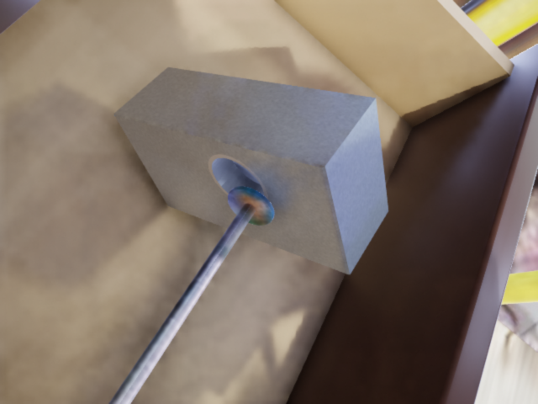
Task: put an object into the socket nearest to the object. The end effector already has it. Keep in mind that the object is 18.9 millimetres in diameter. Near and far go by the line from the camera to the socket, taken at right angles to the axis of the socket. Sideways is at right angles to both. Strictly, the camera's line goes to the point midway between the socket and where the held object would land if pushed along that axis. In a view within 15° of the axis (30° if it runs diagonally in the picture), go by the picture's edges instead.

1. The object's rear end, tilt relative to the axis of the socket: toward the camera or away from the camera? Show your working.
If it were straight, the object would be seen about 63° from end-on
It's seen about 56° from end-on
Its rear end leans 63 - 56 = 7° toward the camera, so its leading end points away from the camera
=> toward
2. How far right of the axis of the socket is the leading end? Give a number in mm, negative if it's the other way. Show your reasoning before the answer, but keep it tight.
Leading end at [251, 204], socket at [237, 182]
Gap along the axis ≈ 4.9 mm
Pushed straight in, it lands at [259, 195]
Its miss has a component of 24.8 px right
Scale that way ≈ 2.65 px/mm
Offset = 24.8 / 2.65 = 9.4 mm
=> 9.4
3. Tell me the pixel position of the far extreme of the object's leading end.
[242, 215]
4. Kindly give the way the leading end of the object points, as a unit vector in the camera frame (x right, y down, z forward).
[0.44, -0.68, 0.58]
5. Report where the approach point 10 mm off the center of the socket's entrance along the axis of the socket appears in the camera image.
[222, 200]
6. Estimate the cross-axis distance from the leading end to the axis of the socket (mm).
9.9 mm
